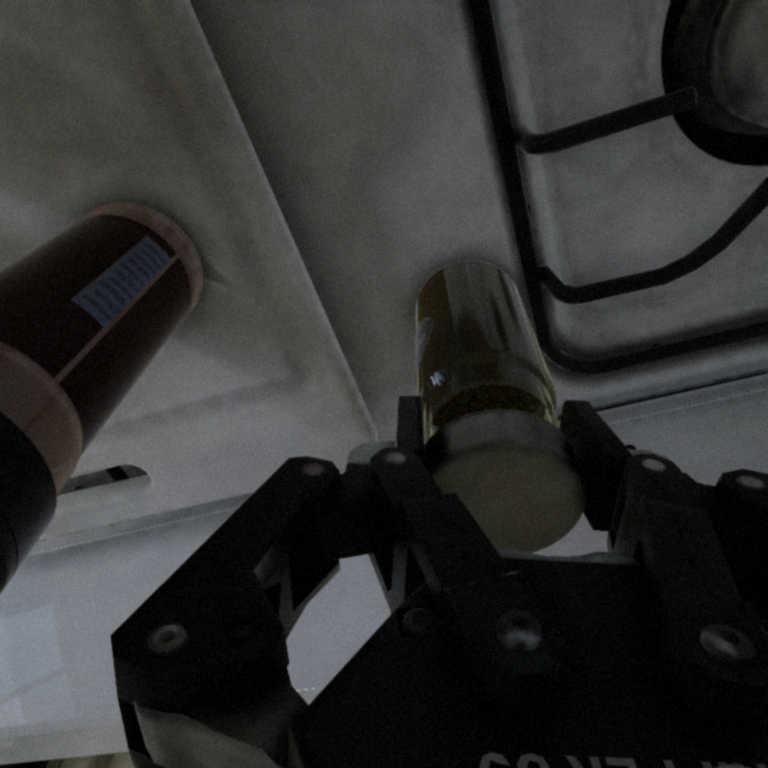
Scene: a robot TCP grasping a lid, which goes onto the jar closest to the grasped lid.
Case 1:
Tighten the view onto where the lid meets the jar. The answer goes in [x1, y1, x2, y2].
[360, 310, 620, 570]
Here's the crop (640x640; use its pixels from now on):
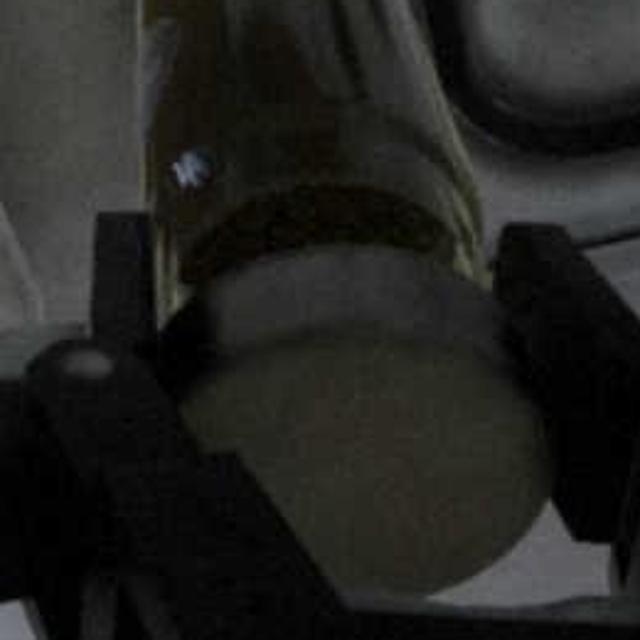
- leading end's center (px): [332, 396]
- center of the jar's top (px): [321, 306]
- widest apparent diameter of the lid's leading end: 392 px
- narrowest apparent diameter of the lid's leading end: 284 px
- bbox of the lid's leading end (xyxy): [139, 241, 530, 528]
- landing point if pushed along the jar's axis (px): [321, 334]

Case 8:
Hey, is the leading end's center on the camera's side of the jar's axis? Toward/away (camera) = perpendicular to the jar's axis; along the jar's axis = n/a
no

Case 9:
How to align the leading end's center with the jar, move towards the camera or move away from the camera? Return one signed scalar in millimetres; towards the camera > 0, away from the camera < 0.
4.6
